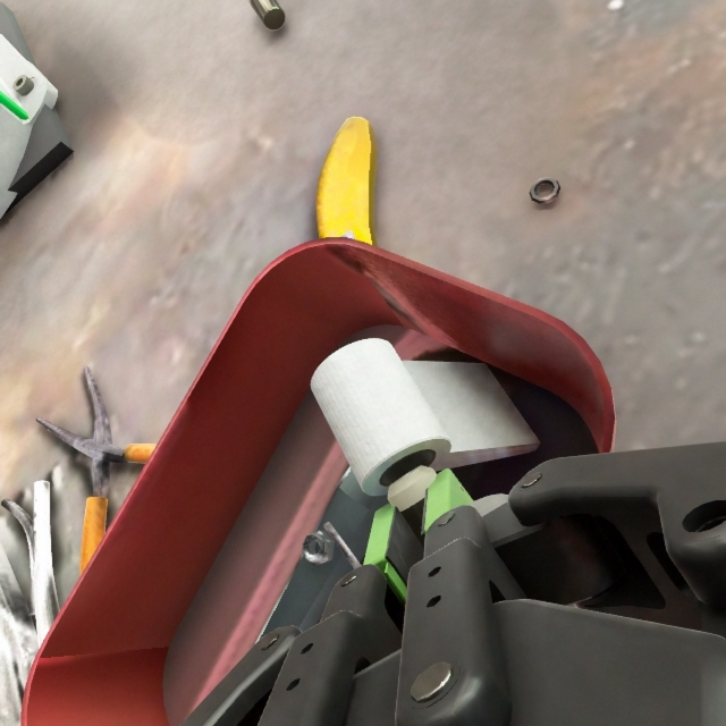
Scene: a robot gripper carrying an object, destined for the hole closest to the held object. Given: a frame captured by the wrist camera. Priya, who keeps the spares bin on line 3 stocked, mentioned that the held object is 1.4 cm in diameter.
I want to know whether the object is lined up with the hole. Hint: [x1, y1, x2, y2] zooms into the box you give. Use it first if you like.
[350, 420, 470, 540]
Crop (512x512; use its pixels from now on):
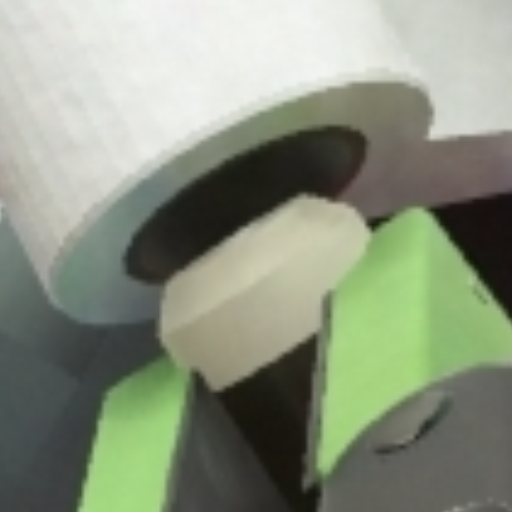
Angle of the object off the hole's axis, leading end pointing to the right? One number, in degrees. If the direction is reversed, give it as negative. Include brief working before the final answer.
Leading end at [235, 239]
10 mm back along its center line: [326, 380]
If it were straight, that would be at [314, 380]
The difference has a component of 11.2 px to the right
At about 16.81 px/mm, that's 11.2 / 16.81 = 0.7 mm
Its tail end leans asin(0.7 / 10) = 4° that way, so its leading end points to the left
Answer: -4
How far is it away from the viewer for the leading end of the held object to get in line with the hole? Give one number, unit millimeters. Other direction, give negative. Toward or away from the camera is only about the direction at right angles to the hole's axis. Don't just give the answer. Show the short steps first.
Leading end at [235, 239], hole at [247, 206]
Gap along the axis ≈ 2.4 mm
Pushed straight in, it lands at [217, 207]
Its miss has a component of 13.7 px toward the viewer
Scale that way ≈ 5.76 px/mm
Offset = 13.7 / 5.76 = 2.4 mm
Answer: 2.4
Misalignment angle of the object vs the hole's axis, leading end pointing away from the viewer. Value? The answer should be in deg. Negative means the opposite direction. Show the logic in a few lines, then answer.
If it were straight, the object would be seen about 70° from end-on
It's seen about 93° from end-on
Its tail end leans 93 - 70 = 23° away from the viewer, so its leading end points toward the viewer
Answer: -23
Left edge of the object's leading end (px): [147, 296]
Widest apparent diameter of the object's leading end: 209 px
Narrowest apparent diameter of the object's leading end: 11 px
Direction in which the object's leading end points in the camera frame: [-0.54, -0.83, 0.13]
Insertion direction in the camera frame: [-0.43, -0.75, 0.50]
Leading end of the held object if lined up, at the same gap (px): [264, 238]
